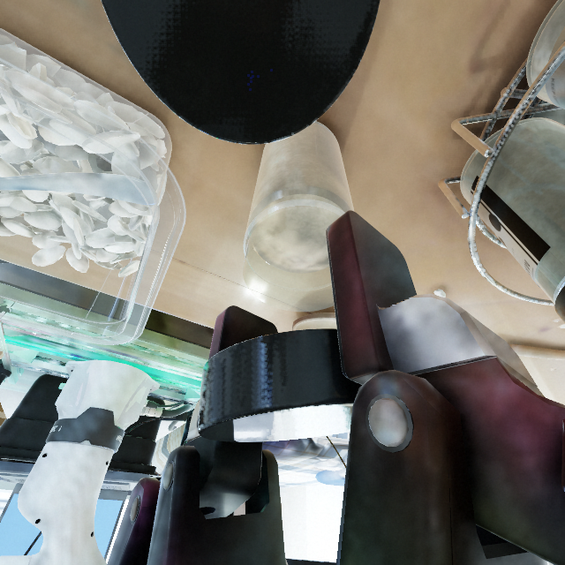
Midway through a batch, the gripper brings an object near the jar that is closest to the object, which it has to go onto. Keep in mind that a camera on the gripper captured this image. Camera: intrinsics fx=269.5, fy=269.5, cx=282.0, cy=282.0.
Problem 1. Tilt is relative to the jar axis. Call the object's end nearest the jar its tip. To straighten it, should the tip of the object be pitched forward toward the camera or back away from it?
The tip should be pitched back away from the camera.

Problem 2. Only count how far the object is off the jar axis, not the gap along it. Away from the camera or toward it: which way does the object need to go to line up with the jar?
away

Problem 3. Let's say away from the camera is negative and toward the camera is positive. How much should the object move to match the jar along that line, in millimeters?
-3.1 mm

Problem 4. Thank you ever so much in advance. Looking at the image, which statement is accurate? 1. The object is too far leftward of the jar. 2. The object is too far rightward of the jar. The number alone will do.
1

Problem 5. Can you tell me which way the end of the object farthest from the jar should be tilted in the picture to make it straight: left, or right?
Left
